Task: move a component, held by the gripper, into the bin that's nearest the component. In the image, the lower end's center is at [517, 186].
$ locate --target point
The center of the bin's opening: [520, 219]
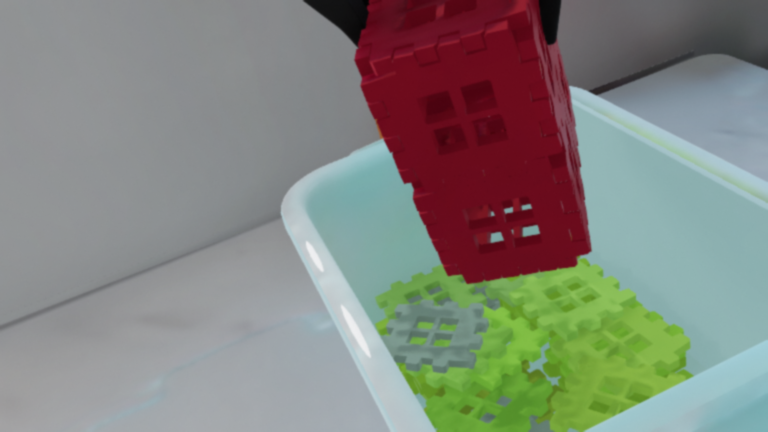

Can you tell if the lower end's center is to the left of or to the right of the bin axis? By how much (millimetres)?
1.5 mm right
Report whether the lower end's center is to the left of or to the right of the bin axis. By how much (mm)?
1.5 mm right
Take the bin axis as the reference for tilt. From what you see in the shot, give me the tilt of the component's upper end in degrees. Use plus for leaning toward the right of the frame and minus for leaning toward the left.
-6°
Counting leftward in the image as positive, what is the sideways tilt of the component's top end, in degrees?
6°
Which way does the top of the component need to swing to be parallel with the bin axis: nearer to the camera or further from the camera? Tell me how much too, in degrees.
9° further
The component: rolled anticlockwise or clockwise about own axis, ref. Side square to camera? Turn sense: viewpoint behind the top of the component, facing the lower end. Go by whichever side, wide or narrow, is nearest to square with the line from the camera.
clockwise
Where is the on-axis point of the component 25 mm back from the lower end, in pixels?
[502, 140]
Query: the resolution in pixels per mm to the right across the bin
2.4
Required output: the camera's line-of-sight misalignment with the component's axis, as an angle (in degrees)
50
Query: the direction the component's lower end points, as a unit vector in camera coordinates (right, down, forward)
[0.35, 0.70, 0.62]
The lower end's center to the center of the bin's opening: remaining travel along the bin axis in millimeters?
16.5 mm
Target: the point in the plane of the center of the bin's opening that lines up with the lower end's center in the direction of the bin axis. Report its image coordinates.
[523, 218]
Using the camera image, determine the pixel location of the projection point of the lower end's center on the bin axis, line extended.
[514, 187]
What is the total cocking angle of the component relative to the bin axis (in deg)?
11
